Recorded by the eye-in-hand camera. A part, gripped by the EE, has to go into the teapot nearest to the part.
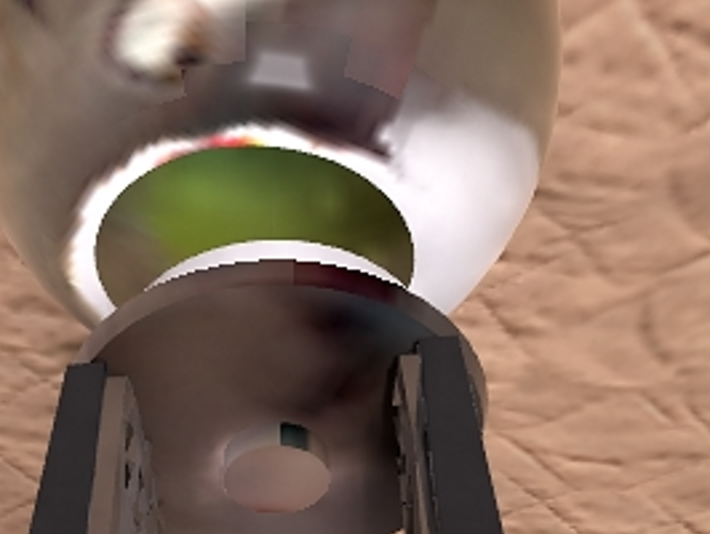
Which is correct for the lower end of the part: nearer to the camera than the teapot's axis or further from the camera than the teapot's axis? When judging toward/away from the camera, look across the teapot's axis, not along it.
nearer
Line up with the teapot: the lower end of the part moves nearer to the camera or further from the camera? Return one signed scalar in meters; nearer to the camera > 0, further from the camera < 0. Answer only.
-0.0034
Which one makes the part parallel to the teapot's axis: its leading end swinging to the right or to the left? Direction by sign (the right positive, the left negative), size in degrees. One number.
1
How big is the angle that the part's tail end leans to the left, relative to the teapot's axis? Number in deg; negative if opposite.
-1
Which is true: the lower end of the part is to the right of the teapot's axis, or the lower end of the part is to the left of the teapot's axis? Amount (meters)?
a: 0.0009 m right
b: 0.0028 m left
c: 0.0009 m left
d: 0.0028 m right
d
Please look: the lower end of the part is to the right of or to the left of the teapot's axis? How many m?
right, 0.0028 m
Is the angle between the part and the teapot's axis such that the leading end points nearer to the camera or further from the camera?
further
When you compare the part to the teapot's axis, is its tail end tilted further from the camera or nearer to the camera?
nearer
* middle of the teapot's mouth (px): (254, 263)
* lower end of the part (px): (276, 356)
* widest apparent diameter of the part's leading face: 311 px
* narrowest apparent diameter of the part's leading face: 215 px
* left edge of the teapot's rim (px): (93, 259)
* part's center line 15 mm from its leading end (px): (276, 461)
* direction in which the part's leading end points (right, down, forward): [-0.02, -0.61, 0.79]
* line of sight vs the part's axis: 47°
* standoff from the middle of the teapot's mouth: 0.0174 m
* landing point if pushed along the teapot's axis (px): (278, 244)
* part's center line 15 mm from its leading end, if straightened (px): (274, 467)
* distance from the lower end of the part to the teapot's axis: 0.0044 m
